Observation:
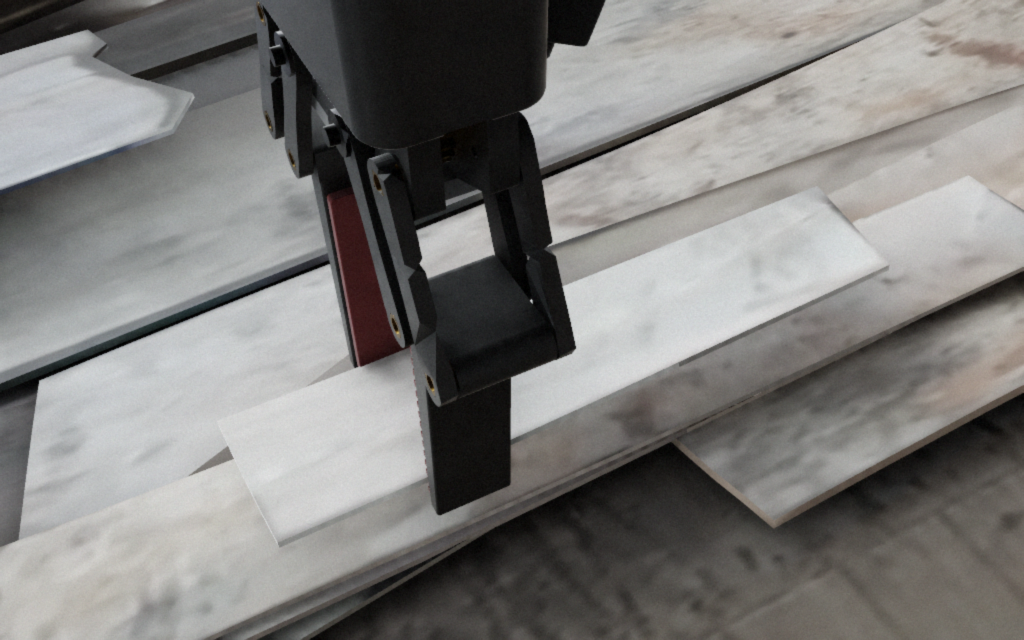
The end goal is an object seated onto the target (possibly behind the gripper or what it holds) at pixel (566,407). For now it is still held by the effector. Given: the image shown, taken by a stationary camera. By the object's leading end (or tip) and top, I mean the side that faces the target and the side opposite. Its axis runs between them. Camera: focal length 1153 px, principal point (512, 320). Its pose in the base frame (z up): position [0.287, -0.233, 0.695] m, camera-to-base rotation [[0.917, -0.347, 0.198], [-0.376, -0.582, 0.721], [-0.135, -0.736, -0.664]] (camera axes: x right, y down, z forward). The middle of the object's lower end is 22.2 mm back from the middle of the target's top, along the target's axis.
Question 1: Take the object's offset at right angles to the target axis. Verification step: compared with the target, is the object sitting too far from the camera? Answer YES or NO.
YES
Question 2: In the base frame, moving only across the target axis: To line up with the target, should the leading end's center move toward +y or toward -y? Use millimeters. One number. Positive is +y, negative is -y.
-2.0
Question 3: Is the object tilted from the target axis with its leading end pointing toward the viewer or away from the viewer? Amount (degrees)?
1° toward
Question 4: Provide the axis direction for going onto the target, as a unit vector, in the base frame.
[0.00, 0.00, -1.00]
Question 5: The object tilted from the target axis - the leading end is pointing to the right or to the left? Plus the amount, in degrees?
1° left
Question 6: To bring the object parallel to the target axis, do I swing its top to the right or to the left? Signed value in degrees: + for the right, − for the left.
-1
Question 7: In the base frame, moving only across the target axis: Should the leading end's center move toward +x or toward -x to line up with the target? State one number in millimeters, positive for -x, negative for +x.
11.5
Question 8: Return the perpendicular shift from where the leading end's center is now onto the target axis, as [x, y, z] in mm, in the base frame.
[-11.5, -2.0, 0.0]
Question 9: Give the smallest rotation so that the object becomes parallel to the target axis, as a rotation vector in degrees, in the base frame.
[1, -2, 0]
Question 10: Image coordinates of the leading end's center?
(589, 340)
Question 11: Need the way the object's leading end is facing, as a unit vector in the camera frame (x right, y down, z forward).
[0.11, 0.75, 0.65]
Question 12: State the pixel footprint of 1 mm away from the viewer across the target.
2.3
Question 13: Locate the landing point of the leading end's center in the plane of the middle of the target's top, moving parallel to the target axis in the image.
(595, 390)
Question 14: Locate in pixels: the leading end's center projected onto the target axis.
(558, 357)
